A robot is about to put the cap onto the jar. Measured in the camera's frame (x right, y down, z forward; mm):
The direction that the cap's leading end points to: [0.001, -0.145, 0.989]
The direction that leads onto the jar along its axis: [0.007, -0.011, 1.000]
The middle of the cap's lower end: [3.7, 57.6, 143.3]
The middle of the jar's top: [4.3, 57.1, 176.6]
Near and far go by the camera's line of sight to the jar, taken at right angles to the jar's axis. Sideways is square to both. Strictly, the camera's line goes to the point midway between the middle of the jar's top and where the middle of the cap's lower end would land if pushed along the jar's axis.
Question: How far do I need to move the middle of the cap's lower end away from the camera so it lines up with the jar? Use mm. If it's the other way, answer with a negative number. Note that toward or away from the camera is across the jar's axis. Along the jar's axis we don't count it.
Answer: -0.1
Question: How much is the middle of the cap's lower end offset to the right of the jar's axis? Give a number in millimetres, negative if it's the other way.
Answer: -0.4
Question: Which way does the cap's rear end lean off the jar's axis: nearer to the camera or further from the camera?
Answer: further
